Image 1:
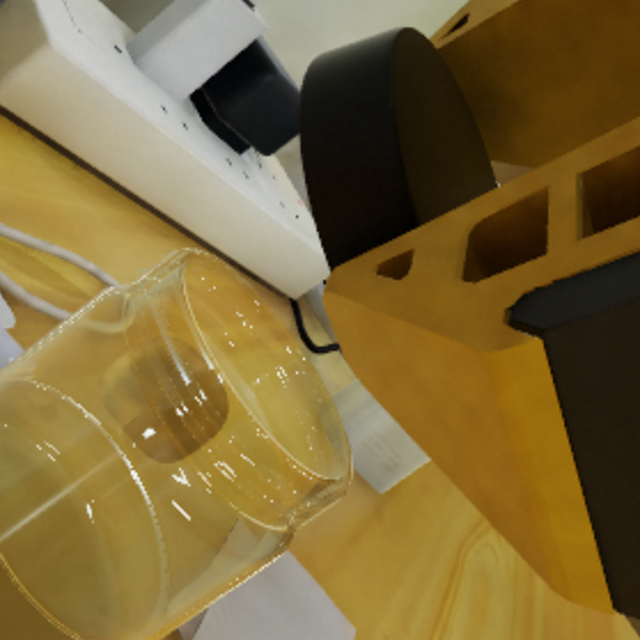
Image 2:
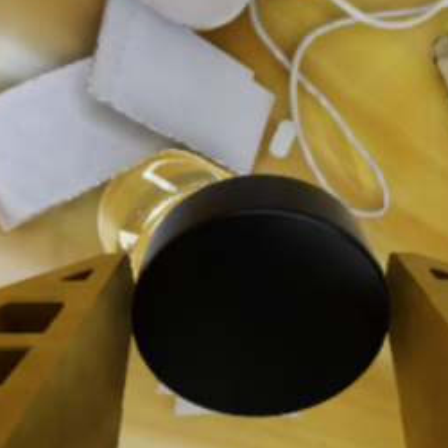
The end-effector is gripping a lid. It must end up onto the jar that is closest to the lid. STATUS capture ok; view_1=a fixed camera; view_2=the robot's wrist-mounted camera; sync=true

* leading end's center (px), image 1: (372, 214)
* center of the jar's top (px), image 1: (267, 361)
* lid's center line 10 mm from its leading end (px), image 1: (436, 197)
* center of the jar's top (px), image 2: (215, 269)
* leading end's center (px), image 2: (257, 278)
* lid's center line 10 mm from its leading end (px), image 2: (260, 311)
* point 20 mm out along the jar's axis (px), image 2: (245, 302)
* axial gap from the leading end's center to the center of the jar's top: 27.7 mm
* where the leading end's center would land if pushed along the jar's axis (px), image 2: (212, 236)
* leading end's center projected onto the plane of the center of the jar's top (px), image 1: (229, 321)
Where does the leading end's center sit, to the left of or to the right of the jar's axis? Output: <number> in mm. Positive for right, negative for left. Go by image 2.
-0.6
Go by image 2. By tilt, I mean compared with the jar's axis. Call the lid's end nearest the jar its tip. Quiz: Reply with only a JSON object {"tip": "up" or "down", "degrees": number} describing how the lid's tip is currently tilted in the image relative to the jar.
{"tip": "up", "degrees": 14}
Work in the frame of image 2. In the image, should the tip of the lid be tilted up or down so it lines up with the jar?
down
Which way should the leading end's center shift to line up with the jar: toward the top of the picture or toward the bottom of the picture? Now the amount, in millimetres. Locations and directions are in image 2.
down, 9.5 mm
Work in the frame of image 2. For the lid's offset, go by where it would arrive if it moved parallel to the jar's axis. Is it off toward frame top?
Yes
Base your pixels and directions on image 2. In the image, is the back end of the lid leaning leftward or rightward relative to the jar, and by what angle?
Leftward, 21°
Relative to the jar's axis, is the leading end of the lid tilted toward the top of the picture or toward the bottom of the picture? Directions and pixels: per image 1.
up
